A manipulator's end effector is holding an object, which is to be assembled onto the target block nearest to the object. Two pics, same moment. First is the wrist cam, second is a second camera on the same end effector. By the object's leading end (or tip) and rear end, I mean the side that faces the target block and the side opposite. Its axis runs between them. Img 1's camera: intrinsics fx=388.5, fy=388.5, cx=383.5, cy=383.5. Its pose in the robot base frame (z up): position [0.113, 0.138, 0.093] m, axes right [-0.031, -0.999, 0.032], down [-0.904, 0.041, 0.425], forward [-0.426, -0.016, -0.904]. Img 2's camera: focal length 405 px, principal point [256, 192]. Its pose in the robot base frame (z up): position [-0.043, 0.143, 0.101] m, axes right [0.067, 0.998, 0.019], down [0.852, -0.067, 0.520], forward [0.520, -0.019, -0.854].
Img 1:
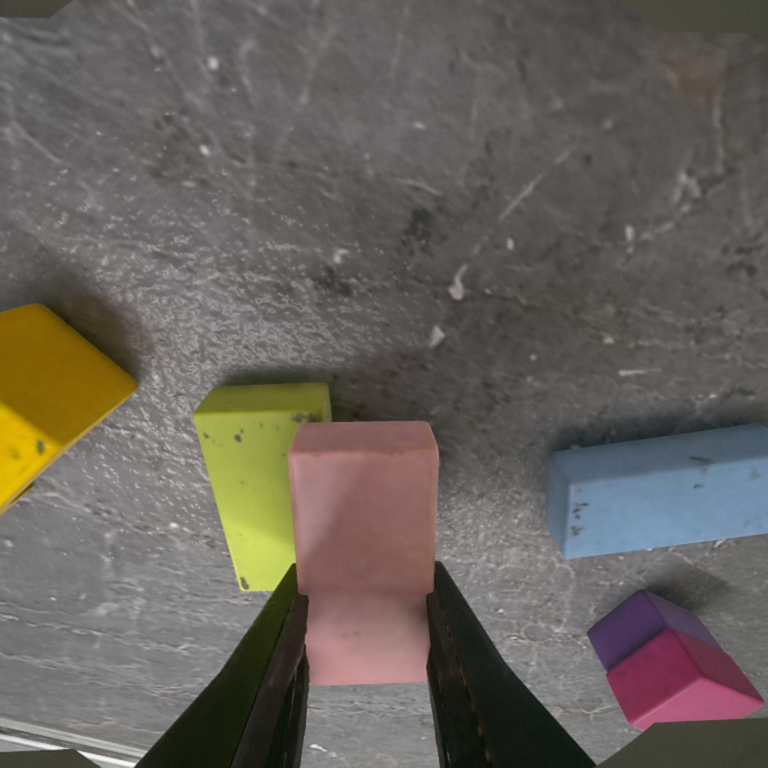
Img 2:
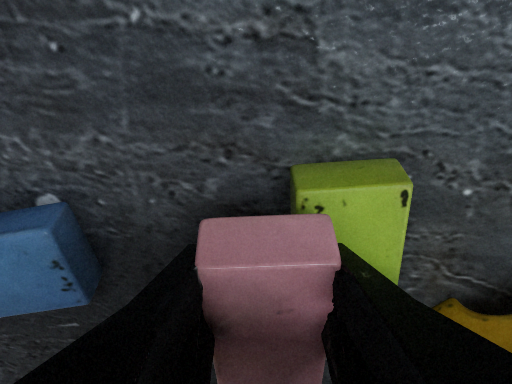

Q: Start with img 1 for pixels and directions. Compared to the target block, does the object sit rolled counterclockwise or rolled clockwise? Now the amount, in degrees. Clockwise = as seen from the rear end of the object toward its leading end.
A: clockwise, 2°
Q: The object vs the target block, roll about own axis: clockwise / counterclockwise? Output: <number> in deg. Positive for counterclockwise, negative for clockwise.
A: -2
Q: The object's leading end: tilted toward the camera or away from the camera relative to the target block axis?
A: away
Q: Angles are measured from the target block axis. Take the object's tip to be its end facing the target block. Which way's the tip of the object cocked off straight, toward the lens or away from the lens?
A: Away
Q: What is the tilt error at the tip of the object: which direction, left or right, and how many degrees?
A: Right, 2°
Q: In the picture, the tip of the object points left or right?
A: right
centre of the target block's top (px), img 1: [274, 513]
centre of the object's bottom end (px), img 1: [366, 533]
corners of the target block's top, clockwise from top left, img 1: [187, 413], [321, 408], [341, 589], [238, 595]
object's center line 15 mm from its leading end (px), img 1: [365, 580]
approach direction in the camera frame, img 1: [-0.03, -0.43, 0.90]
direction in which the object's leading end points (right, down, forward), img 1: [-0.03, -0.29, 0.96]
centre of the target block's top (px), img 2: [349, 277]
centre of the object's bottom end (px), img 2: [266, 294]
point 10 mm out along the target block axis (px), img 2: [357, 304]
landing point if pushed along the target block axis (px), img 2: [265, 278]
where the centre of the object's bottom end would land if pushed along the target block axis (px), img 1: [366, 514]
